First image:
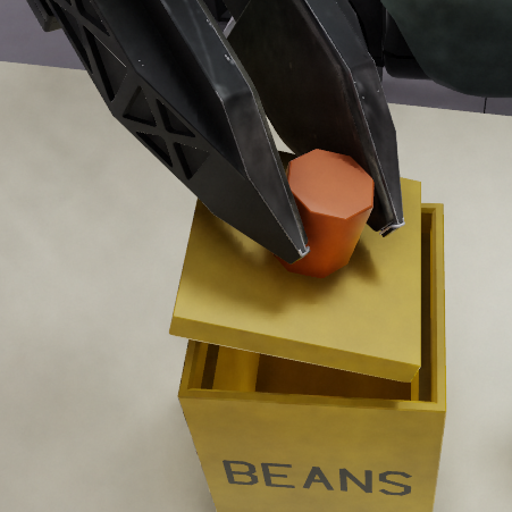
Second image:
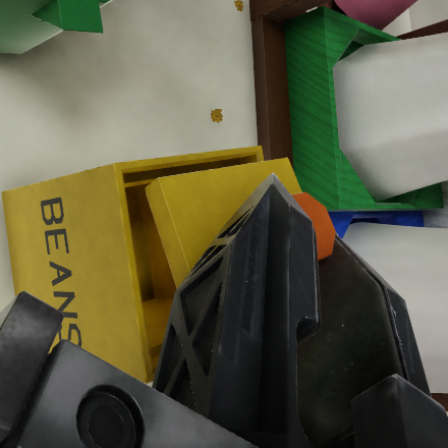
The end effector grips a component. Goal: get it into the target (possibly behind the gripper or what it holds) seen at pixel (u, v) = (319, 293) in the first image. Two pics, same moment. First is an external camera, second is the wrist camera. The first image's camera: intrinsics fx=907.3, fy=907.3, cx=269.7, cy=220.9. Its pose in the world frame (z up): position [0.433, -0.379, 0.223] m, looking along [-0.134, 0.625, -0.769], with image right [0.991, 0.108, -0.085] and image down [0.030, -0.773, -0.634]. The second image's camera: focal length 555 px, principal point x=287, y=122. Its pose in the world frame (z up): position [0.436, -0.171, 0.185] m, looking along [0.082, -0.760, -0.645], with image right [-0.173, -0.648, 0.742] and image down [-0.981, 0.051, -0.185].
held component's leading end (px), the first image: x=299, y=265
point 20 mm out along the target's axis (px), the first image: x=314, y=233
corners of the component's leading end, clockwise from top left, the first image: x=206, y=161, x=408, y=204, x=406, y=386, x=168, y=338
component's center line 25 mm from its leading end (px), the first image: x=330, y=186
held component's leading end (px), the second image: x=242, y=258
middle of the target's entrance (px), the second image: x=212, y=247
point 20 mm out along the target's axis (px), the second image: x=265, y=244
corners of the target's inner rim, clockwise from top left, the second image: x=122, y=170, x=258, y=152, x=285, y=309, x=152, y=372
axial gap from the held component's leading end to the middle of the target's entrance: 10.3 mm
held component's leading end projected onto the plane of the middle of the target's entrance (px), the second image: x=216, y=259
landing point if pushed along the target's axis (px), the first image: x=302, y=295
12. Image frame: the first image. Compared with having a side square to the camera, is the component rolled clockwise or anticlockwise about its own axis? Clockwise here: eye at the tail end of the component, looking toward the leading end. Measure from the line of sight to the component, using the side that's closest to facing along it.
anticlockwise
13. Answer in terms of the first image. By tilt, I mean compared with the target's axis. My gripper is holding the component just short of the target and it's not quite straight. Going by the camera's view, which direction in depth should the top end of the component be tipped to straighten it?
Away from the camera
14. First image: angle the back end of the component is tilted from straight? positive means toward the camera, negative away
+2°
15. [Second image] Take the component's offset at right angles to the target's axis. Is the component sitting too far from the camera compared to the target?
Yes
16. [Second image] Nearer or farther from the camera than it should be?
farther
